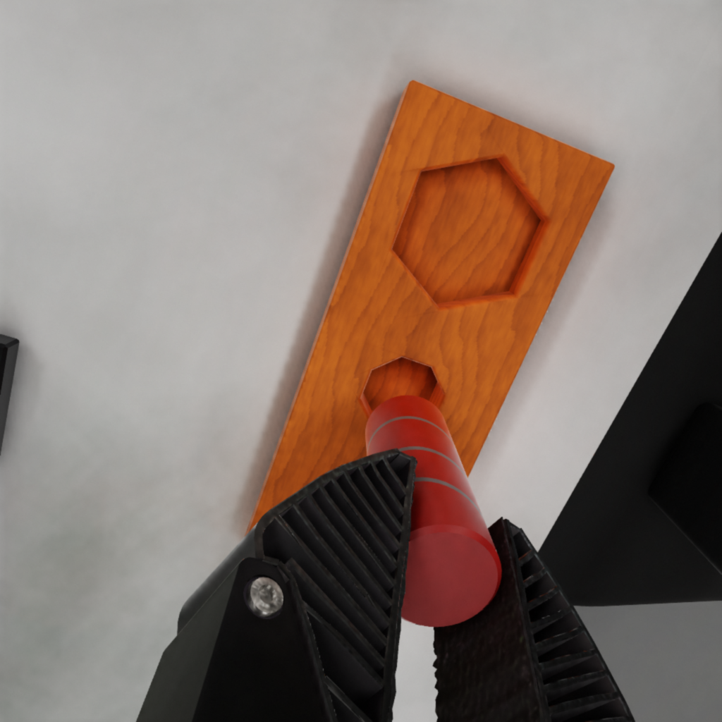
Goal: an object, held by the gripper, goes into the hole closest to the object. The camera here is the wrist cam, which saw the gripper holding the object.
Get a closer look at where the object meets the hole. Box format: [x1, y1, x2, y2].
[210, 310, 580, 680]
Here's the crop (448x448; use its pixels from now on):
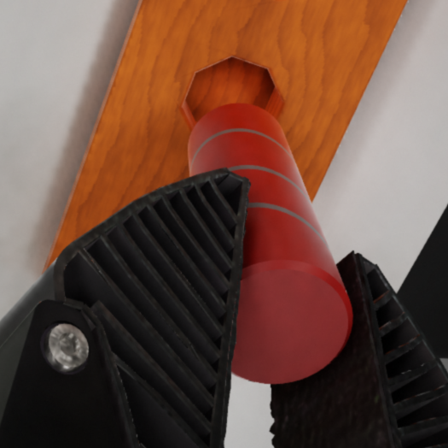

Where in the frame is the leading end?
x=236, y=146

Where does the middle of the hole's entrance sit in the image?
x=233, y=106

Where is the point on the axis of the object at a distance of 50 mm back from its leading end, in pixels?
x=265, y=273

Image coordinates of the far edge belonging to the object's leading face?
x=247, y=188

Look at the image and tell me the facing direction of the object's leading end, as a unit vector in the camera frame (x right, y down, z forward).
[-0.03, -0.33, 0.94]

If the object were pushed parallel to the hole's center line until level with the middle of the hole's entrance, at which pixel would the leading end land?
x=228, y=114

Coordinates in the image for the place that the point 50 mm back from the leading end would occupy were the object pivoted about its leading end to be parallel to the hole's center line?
x=267, y=267

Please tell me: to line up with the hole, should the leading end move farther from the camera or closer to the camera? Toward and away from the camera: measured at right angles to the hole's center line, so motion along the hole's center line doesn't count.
Closer

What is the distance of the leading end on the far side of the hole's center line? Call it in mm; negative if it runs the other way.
2.0

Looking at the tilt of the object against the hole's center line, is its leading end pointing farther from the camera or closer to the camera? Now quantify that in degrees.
Closer, 1.3°

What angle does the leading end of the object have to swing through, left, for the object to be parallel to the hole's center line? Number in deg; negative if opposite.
0.7

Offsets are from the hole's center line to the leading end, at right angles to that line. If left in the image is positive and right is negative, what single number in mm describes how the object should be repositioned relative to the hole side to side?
-2.0 mm

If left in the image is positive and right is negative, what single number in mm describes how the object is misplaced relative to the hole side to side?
+2.0 mm

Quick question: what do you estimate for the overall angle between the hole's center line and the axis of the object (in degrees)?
1.5°
